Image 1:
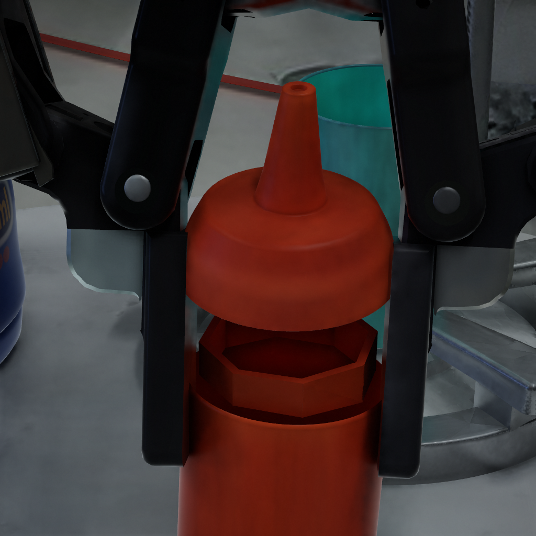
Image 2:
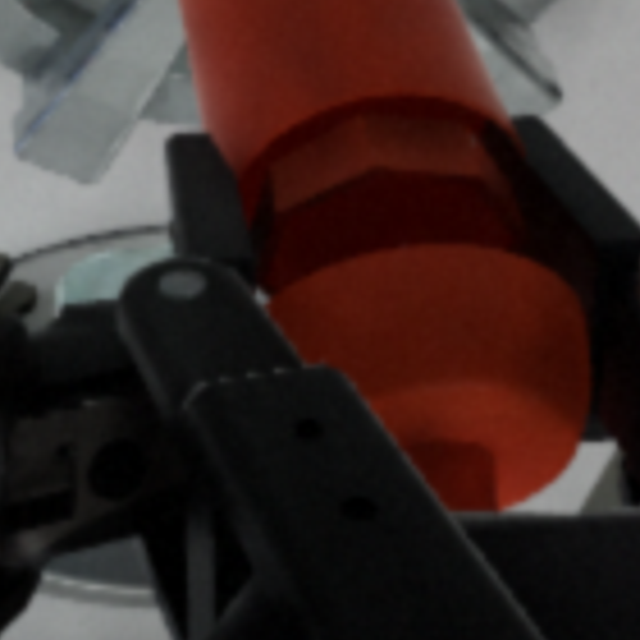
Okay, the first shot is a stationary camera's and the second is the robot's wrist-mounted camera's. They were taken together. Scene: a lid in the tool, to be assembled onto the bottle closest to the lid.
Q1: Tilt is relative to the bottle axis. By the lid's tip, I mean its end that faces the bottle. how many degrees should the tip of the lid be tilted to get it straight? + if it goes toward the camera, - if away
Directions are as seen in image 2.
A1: -4°
